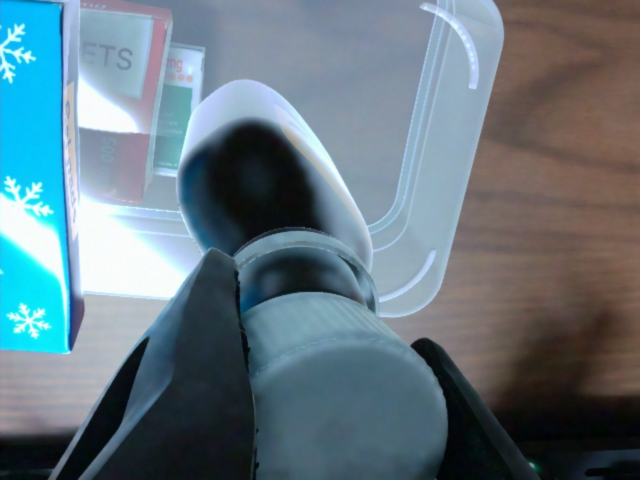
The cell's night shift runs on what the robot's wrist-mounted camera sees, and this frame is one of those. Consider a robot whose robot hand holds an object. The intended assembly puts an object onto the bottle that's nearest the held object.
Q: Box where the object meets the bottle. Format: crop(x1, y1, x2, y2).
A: crop(60, 100, 440, 480)
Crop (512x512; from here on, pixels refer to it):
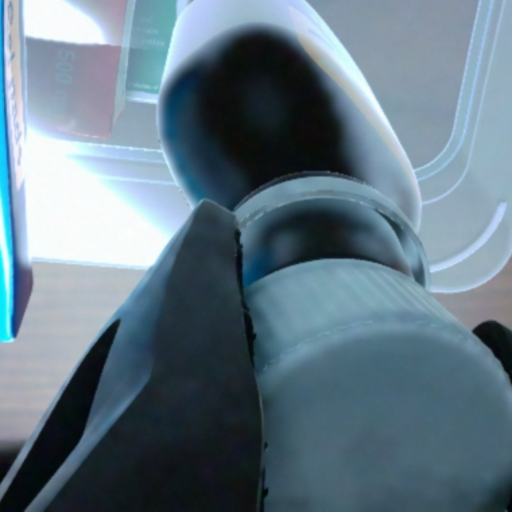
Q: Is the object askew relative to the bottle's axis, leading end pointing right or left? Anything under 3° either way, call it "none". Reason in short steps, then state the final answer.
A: Leading end at (321, 406)
10 mm back along its center line: (356, 458)
If it were straight, that would be at (333, 475)
The difference has a component of 26.4 px right
At about 11.37 px/mm, that's 26.4 / 11.37 = 2.3 mm
Its tail end leans asin(2.3 / 10) = 13° that way, so its leading end points left
=> Left
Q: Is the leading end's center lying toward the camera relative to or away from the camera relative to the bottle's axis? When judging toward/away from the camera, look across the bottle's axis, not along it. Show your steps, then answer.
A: Leading end at (321, 406), bottle at (330, 345)
Gap along the axis ≈ 20.3 mm
Pushed straight on, it lands at (303, 301)
Its miss has a component of 48.6 px toward the camera
Scale that way ≈ 7.18 px/mm
Offset = 48.6 / 7.18 = 6.8 mm
=> Toward
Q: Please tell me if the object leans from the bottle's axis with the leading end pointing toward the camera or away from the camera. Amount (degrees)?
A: Away, 6°
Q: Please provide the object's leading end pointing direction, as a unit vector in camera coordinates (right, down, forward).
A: [-0.34, -0.25, 0.91]
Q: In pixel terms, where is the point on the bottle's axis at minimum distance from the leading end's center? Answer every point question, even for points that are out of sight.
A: (352, 455)
